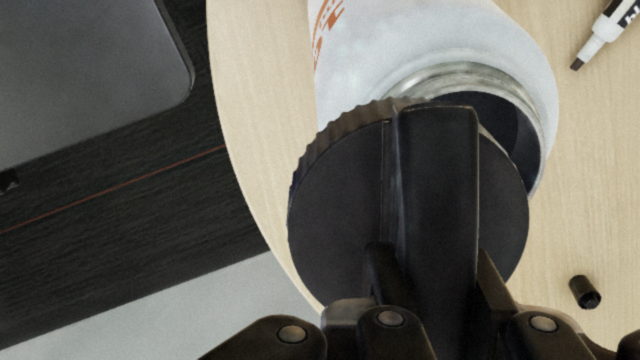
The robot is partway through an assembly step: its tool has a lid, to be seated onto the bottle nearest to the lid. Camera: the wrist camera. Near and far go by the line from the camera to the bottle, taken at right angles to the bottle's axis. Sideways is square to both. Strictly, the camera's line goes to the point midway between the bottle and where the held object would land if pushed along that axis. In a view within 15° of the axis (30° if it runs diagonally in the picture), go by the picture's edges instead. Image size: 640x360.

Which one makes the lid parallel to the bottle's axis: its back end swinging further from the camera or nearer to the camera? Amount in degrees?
Further, 6 degrees
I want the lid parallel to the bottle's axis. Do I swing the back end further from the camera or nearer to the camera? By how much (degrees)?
Further, 6 degrees
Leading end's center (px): (398, 201)
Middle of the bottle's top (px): (459, 168)
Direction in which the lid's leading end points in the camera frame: [-0.02, -0.37, 0.93]
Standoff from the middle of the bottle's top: 17 mm
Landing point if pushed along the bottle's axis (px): (391, 175)
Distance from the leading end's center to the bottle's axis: 23 mm
